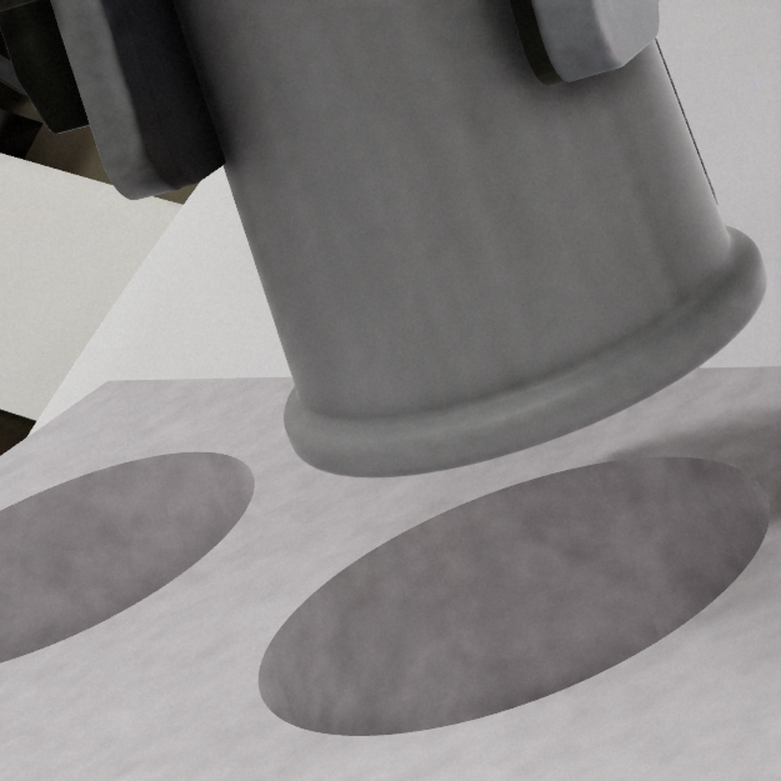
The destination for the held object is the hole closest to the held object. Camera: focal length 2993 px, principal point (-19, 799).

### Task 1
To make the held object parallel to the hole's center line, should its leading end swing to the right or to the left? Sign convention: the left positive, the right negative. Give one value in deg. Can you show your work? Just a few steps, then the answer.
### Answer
Leading end at (528, 367)
30 mm back along its center line: (416, 61)
If it were straight, that would be at (412, 63)
The difference has a component of 4.1 px to the right
At about 11.75 px/mm, that's 4.1 / 11.75 = 0.3 mm
Its back end leans asin(0.3 / 30) = 1° that way, so its leading end points to the left
Final answer: -1

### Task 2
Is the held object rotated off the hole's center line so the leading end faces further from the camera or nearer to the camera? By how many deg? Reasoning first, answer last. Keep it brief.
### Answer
If it were straight, the held object would be seen about 71° from end-on
It's seen about 71° from end-on
Its back end leans 71 - 71 = 0°
Final answer: 0°

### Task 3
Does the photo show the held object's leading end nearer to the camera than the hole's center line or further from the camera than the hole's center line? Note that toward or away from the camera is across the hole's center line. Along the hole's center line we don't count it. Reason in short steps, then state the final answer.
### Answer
Leading end at (528, 367), hole at (506, 590)
Gap along the axis ≈ 18.0 mm
Pushed straight in, it lands at (592, 538)
Its miss has a component of 17.3 px further from the camera
Scale that way ≈ 4.17 px/mm
Offset = 17.3 / 4.17 = 4.1 mm
Final answer: further

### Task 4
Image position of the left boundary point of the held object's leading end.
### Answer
(297, 457)

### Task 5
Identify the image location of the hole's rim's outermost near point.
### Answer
(543, 697)

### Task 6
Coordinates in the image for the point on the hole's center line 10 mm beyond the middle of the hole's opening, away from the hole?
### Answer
(469, 496)

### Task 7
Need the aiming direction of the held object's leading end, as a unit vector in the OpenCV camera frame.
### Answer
[0.39, 0.83, 0.39]

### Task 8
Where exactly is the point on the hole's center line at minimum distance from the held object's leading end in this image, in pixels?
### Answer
(439, 419)
